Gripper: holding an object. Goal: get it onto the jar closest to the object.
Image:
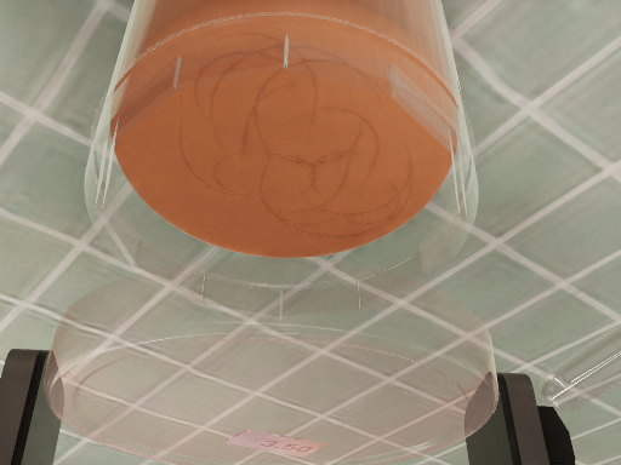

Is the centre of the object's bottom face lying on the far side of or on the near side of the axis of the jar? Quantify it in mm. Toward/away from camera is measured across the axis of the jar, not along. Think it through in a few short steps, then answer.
Leading end at [274, 364], jar at [281, 216]
Gap along the axis ≈ 26.3 mm
Pushed straight on, it lands at [278, 257]
Its miss has a component of 41.5 px to the far side
Scale that way ≈ 3.05 px/mm
Offset = 41.5 / 3.05 = 13.6 mm
Answer: 13.6 mm to the far side
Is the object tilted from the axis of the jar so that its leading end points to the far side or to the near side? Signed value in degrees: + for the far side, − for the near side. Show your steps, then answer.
Leading end at [274, 364]
10 mm back along its center line: [273, 414]
If it were straight, that would be at [273, 411]
The difference has a component of 3.6 px to the far side
At about 2.48 px/mm, that's 3.6 / 2.48 = 1.5 mm
Its tail end leans asin(1.5 / 10) = 9° that way, so its leading end points to the near side
Answer: -9
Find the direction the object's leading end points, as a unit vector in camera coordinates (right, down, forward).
[0.00, -0.85, 0.53]
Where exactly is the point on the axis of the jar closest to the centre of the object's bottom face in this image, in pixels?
[278, 325]
